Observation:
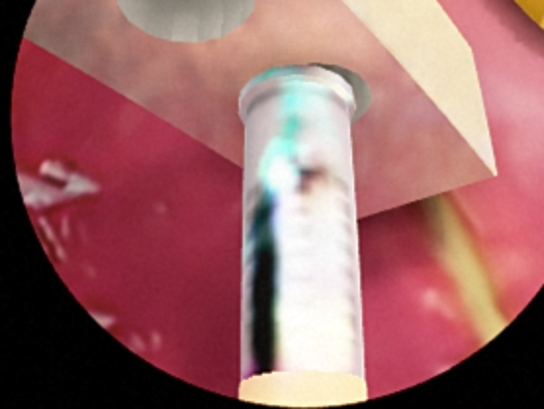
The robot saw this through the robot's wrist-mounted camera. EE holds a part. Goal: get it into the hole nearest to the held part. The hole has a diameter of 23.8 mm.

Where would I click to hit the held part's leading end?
(296, 98)
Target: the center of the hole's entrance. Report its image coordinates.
(314, 100)
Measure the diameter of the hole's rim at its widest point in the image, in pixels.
116
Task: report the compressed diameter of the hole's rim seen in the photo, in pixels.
69
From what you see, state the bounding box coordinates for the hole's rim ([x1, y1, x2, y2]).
[256, 62, 372, 132]
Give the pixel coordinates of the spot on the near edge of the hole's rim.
(313, 62)
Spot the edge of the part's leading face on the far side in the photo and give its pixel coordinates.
(298, 130)
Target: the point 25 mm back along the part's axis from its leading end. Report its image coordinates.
(299, 206)
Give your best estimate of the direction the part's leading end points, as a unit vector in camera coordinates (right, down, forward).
[-0.01, -0.94, 0.33]
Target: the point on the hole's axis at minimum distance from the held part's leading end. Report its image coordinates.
(314, 108)
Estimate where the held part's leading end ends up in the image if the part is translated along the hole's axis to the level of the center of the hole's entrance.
(296, 89)
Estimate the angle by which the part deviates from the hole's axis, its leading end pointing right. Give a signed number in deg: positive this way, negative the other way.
0
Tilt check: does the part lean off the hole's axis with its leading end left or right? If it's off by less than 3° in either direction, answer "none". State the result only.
none
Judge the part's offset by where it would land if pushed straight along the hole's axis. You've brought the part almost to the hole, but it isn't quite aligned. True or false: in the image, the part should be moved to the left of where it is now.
False
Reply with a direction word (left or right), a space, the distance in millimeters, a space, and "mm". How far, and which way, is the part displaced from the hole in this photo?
left 3.7 mm
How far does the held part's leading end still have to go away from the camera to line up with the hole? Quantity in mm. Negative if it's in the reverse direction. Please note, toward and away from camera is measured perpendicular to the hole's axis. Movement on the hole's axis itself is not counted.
3.9
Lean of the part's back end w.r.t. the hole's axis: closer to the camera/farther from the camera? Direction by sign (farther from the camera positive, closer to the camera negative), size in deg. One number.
0
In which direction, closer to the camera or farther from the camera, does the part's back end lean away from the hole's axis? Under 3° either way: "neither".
neither
